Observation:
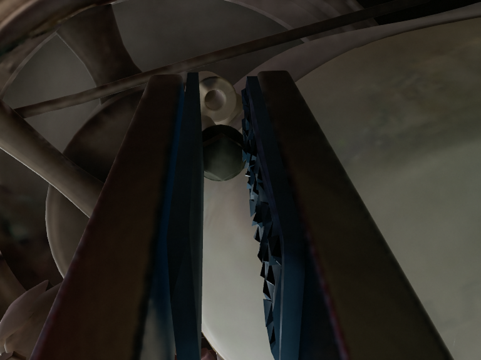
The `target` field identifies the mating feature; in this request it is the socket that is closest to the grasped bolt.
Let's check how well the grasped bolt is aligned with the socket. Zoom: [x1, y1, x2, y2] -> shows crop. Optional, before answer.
[120, 50, 240, 170]
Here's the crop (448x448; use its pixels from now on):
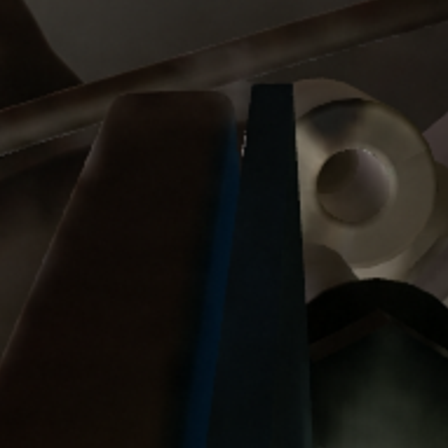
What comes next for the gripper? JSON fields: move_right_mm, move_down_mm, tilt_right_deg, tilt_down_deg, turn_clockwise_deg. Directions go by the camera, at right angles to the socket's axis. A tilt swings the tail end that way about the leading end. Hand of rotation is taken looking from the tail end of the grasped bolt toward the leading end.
{"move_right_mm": 6.7, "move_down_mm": -3.5, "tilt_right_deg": 0, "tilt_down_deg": 0, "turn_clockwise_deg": 0}
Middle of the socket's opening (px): [353, 186]
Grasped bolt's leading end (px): [310, 281]
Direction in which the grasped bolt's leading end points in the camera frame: [-0.17, -0.28, 0.95]
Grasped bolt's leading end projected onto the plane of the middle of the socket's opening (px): [278, 227]
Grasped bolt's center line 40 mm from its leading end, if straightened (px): [389, 412]
